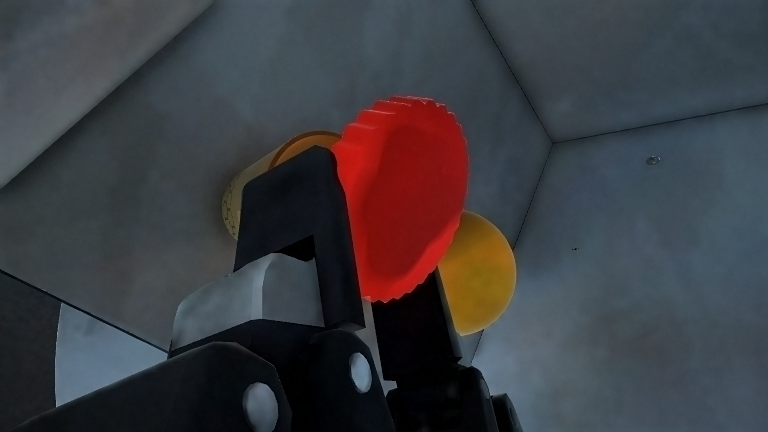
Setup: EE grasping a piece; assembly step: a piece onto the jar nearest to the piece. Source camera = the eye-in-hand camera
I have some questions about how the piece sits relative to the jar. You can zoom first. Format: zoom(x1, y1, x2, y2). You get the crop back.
zoom(230, 20, 570, 360)
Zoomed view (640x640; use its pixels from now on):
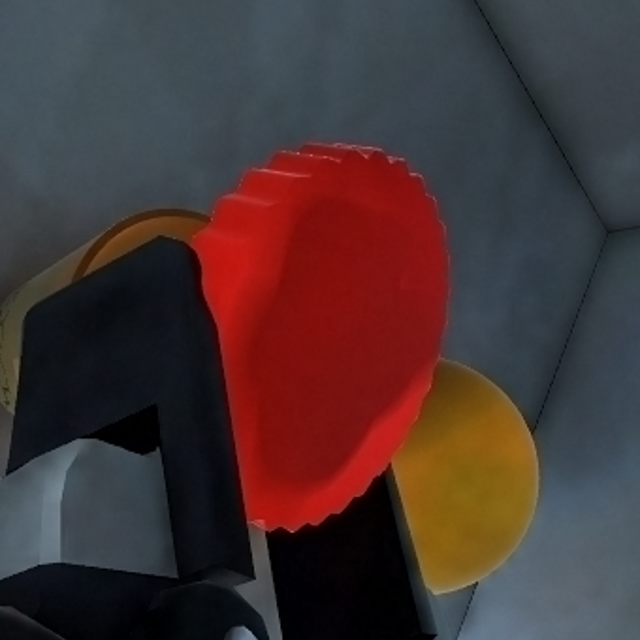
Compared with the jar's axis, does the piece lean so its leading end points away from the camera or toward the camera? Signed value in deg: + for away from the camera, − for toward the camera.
-8
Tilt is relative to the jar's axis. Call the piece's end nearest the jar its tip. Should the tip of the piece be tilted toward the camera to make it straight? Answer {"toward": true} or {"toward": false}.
{"toward": false}
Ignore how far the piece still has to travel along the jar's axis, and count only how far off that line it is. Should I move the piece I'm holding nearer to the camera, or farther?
I should move it farther.
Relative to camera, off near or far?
Near
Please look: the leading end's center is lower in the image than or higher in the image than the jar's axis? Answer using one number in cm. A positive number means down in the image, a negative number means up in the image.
0.16
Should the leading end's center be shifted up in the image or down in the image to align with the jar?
Up
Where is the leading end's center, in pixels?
(303, 336)
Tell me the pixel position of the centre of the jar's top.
(189, 339)
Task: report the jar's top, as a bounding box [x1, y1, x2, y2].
[63, 208, 289, 470]
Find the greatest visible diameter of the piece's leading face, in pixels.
380 px
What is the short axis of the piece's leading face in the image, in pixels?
238 px
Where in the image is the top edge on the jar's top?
(173, 206)
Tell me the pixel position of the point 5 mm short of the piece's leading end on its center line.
(332, 345)
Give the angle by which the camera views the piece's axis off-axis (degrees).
52°
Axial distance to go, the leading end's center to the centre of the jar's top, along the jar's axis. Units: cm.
3.25 cm
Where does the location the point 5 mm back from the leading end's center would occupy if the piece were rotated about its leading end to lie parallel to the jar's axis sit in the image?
(328, 333)
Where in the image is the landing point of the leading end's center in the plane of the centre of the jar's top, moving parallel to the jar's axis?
(178, 350)
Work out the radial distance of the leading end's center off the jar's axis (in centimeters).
0.30 cm
